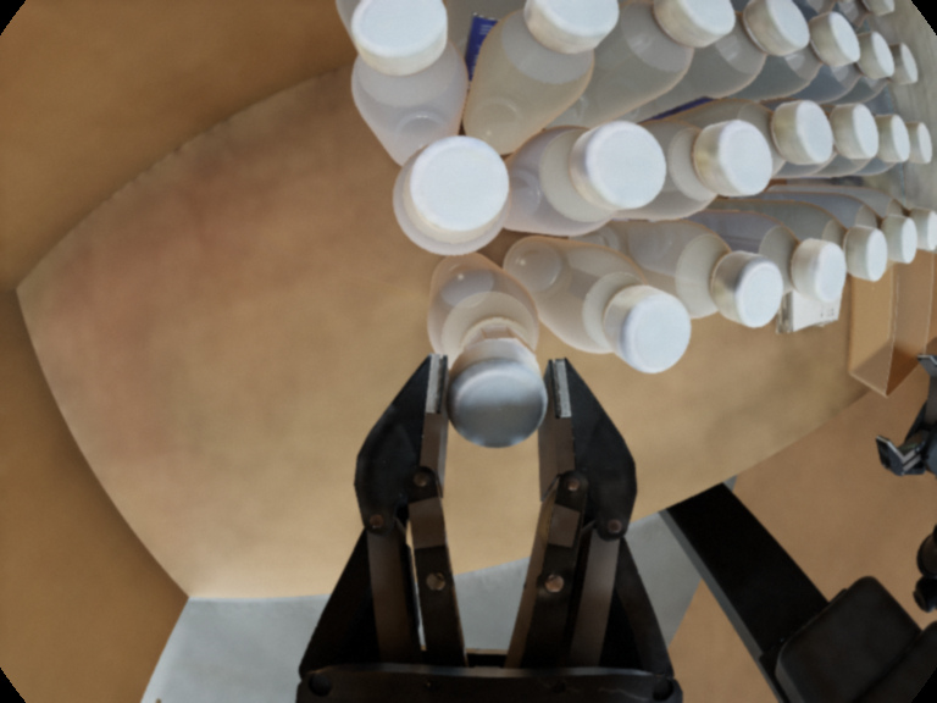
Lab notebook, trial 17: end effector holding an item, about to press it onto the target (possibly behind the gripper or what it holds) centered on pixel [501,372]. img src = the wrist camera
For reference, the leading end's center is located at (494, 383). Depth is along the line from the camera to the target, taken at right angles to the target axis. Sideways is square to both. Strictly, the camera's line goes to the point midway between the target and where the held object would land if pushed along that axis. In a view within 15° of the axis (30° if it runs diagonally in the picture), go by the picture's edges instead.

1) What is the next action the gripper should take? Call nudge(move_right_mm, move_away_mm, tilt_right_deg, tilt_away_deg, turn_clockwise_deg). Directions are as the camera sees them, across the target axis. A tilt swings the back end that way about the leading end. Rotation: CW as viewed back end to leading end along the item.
nudge(3.5, -0.9, 6, -1, 0)
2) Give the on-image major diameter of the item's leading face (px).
94 px
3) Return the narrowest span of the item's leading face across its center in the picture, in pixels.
84 px
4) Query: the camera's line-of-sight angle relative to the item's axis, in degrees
26°
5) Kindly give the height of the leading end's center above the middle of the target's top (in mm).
5 mm
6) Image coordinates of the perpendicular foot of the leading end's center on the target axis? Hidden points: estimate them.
(503, 377)
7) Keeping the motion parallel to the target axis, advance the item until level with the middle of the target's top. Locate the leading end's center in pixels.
(493, 378)
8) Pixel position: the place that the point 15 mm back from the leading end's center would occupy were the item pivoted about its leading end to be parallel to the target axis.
(501, 402)
